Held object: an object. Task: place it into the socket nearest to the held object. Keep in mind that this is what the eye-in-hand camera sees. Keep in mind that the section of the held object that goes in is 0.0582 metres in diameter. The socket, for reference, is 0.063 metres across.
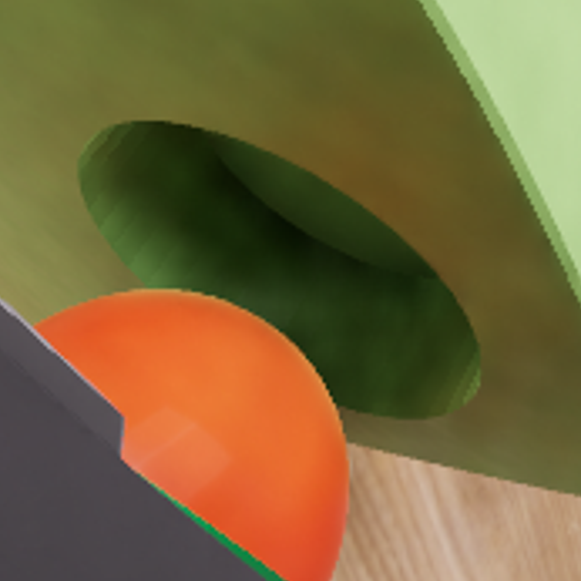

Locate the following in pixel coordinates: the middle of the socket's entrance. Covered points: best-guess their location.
(266, 289)
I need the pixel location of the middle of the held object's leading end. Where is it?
(262, 331)
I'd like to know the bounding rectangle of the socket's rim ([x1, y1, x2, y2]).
[77, 120, 480, 418]
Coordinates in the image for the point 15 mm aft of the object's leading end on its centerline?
(204, 412)
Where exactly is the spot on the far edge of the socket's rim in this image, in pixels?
(228, 352)
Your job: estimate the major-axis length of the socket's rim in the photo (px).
461
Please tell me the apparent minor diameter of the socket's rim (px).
196
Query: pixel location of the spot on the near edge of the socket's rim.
(328, 182)
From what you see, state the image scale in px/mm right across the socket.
7.3
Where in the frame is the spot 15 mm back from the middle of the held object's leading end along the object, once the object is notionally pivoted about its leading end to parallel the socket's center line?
(209, 413)
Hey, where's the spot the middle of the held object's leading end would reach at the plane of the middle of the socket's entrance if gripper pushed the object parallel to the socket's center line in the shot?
(266, 325)
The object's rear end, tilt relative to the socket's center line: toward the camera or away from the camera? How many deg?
4.5° away
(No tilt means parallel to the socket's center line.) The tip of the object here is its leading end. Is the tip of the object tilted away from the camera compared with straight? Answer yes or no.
no
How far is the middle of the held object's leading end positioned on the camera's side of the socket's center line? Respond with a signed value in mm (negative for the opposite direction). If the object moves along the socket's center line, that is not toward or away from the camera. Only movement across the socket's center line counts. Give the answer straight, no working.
-11
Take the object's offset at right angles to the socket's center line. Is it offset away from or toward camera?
Away
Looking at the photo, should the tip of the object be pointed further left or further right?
It should be pointed further left.
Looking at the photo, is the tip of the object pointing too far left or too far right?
It's pointing too far right.
